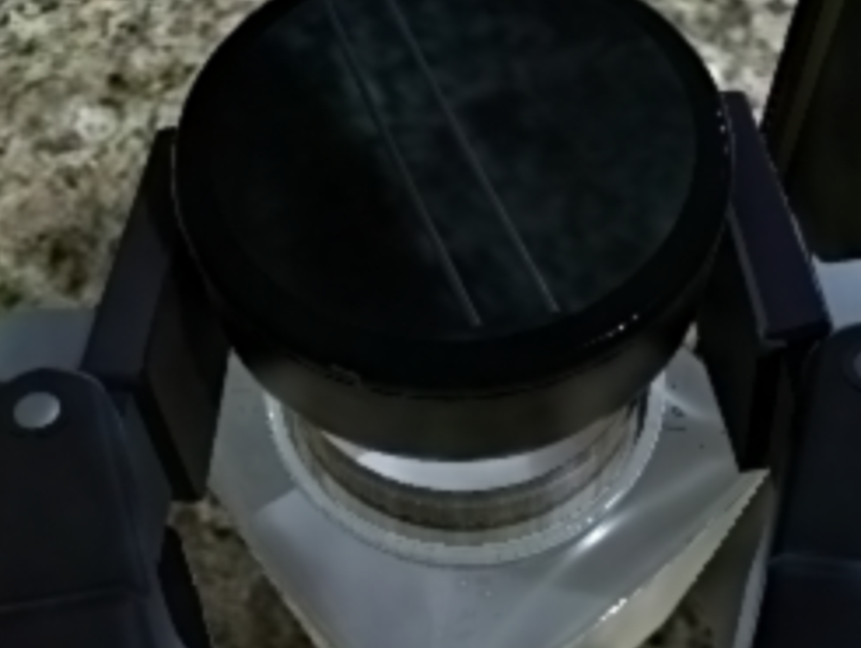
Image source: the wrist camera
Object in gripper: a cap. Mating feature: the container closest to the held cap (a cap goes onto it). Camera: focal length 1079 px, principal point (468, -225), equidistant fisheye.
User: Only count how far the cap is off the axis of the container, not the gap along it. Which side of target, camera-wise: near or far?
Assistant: Near.
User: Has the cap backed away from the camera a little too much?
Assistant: No
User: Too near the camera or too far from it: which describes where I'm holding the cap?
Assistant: Too near the camera.
